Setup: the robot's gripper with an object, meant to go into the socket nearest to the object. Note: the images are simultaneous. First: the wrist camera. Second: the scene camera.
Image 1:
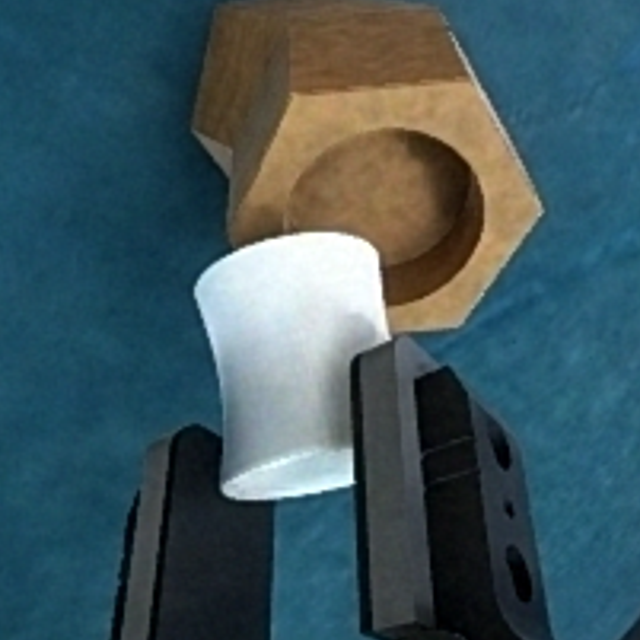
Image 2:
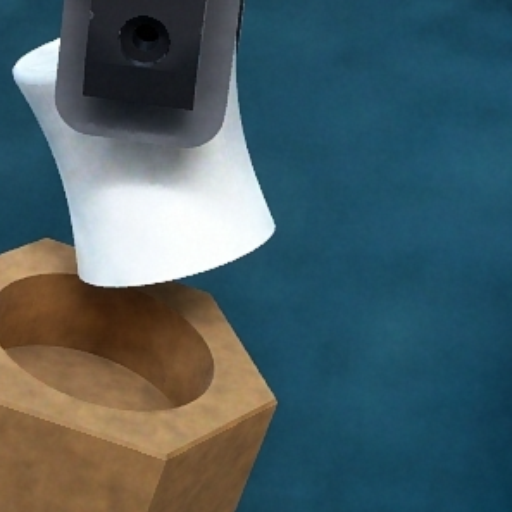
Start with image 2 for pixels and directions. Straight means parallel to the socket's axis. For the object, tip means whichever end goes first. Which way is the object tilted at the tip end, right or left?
Right
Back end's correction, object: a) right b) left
a
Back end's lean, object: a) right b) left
b
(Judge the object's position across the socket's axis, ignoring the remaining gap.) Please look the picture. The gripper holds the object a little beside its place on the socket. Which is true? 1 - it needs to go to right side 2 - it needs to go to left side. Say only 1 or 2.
2
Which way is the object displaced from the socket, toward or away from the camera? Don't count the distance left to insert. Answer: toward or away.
away
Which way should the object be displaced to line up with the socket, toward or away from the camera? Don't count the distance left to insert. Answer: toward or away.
toward
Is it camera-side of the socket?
No.
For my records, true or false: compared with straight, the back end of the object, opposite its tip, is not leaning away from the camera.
False
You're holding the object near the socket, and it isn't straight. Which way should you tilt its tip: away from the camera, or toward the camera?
away
